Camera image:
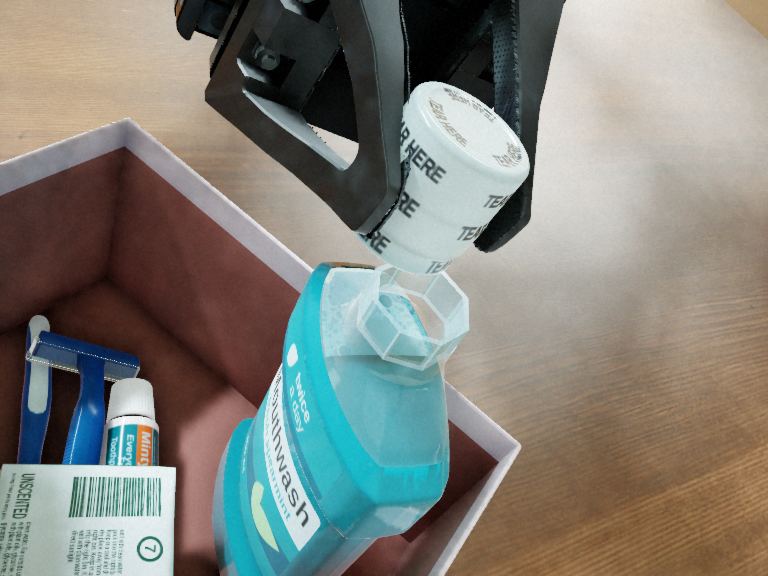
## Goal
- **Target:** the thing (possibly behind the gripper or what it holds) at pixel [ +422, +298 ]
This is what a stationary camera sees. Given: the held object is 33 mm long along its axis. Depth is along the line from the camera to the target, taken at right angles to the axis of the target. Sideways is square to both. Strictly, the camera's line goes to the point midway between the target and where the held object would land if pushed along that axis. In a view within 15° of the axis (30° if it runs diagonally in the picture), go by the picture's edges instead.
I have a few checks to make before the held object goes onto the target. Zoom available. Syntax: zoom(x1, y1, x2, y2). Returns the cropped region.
zoom(230, 10, 540, 320)
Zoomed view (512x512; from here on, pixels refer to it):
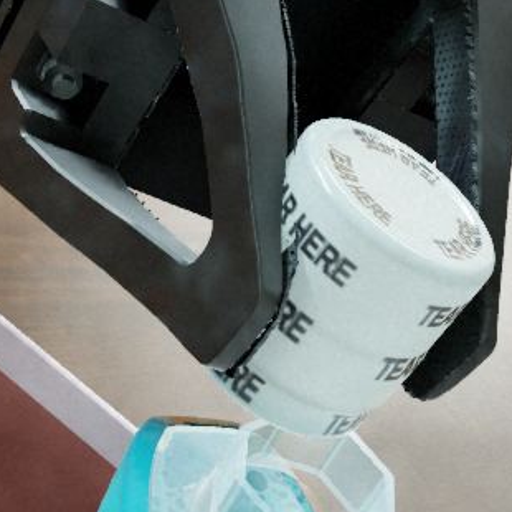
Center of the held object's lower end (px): (274, 359)
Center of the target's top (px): (317, 477)
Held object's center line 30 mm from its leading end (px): (395, 207)
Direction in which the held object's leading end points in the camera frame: [-0.52, 0.62, 0.59]
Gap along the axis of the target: 6.3 mm
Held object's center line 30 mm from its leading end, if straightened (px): (362, 202)
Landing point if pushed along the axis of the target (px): (257, 387)
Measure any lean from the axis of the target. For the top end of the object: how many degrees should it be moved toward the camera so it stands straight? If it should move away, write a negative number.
+8°
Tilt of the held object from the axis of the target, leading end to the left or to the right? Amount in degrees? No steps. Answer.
Left, 7°
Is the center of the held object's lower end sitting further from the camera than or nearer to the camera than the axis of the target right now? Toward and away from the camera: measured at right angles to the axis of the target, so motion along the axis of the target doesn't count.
Further
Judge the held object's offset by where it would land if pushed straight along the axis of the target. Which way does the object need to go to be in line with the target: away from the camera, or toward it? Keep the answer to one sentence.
It needs to go toward the camera.
